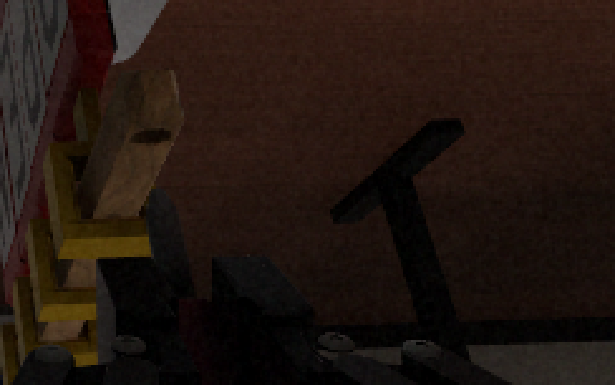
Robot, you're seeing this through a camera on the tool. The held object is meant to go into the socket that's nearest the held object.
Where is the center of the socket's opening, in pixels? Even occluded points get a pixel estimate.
[150, 136]
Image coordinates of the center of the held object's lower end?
[157, 189]
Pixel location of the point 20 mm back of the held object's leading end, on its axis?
[182, 319]
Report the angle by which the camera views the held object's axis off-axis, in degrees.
67°
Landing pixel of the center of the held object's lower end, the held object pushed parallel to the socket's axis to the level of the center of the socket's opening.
[145, 130]
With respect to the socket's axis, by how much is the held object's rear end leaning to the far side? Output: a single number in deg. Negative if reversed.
-5
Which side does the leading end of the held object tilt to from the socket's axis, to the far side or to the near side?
far side
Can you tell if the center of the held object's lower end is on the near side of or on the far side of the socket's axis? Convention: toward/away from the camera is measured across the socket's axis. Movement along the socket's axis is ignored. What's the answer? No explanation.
near side
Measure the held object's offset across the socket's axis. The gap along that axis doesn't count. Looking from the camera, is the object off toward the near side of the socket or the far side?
Near side
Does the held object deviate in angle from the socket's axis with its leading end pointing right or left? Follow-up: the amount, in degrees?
right, 1°
